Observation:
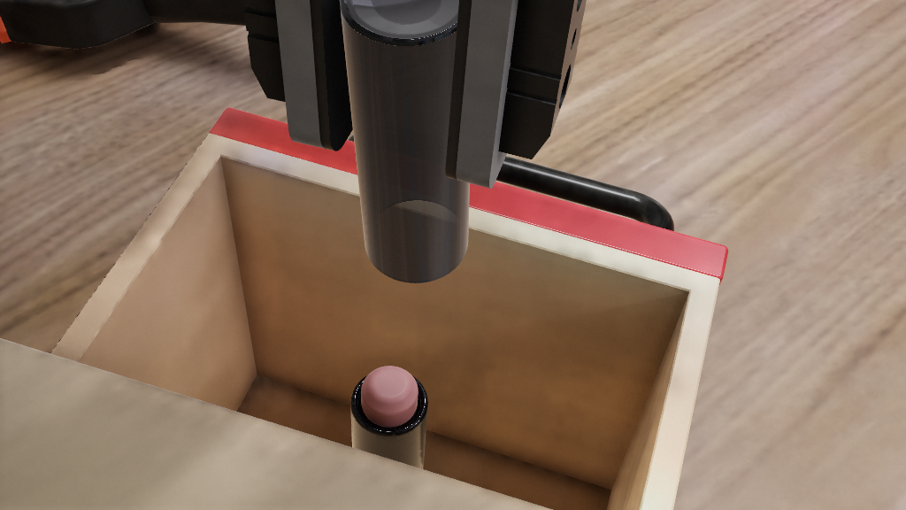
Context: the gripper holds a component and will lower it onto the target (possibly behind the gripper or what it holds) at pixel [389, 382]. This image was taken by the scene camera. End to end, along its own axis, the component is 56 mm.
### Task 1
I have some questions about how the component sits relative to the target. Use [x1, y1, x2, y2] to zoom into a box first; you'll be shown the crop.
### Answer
[200, 110, 600, 510]
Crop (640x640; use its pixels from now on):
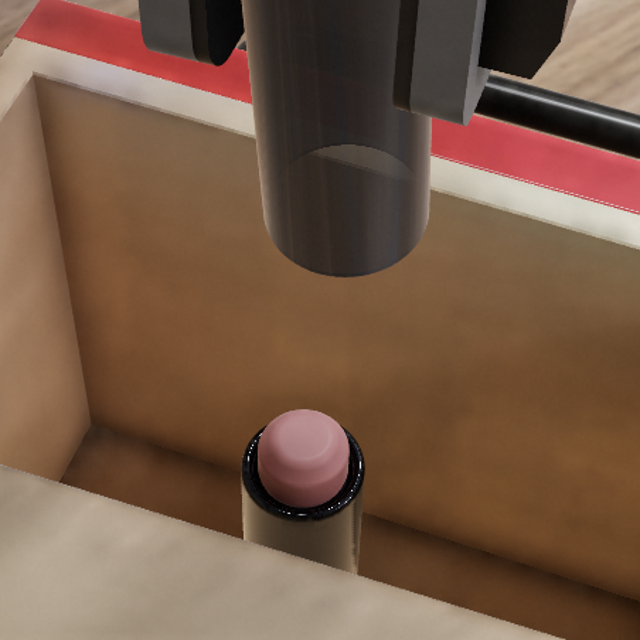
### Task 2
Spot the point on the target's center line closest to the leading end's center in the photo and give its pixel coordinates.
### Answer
(307, 267)
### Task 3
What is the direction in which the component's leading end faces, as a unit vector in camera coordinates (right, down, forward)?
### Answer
[-0.01, 0.57, 0.82]
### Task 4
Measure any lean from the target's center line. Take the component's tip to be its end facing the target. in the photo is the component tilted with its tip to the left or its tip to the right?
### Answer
right
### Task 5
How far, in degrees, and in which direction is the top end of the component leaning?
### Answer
3° to the left
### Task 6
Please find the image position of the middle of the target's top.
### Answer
(303, 436)
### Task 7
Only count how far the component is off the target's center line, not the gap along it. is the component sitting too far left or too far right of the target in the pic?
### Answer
too far right
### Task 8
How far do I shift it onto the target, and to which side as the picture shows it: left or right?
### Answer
4 mm to the left
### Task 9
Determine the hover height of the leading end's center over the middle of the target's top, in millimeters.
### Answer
35 mm
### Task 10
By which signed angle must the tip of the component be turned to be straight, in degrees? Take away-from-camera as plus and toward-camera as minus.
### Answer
-4°
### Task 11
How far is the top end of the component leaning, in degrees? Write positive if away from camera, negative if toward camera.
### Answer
-4°
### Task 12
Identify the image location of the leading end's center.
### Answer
(346, 208)
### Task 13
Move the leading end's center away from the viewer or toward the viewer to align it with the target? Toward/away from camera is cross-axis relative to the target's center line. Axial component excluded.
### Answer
toward
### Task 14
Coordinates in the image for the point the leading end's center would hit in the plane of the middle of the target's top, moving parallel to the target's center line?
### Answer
(337, 380)
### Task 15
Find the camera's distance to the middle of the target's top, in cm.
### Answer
20.5 cm
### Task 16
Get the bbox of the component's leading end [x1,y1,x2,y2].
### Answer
[264, 143, 428, 277]
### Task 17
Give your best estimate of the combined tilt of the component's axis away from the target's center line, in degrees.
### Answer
5°
